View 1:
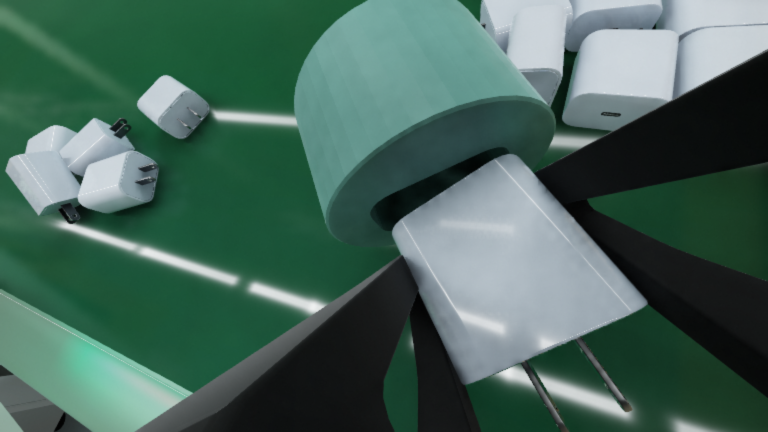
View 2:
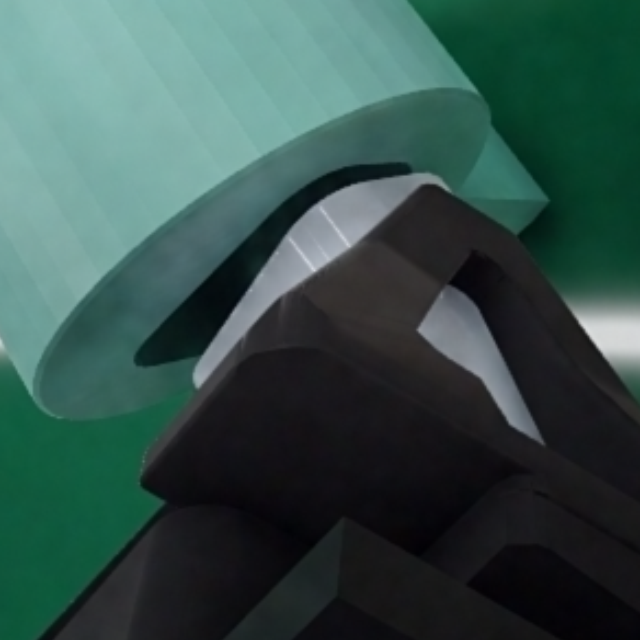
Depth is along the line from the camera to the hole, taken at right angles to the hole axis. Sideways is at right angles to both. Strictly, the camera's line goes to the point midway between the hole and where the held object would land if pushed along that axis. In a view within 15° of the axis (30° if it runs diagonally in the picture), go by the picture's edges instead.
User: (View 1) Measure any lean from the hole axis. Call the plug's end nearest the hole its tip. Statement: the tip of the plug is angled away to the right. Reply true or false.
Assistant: false
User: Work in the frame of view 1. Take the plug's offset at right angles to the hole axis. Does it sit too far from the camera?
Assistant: Yes.
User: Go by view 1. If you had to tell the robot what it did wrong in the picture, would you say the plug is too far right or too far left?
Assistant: I'd say it's too far right.
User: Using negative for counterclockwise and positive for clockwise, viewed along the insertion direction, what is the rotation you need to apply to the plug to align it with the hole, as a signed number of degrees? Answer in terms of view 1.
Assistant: +11°
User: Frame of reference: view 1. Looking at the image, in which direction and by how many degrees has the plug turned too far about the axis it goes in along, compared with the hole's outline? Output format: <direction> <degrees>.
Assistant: counterclockwise 11
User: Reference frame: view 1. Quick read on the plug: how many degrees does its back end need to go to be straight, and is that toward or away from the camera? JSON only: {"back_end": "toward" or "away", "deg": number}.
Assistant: {"back_end": "away", "deg": 4}
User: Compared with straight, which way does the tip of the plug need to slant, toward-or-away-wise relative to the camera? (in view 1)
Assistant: Toward the camera
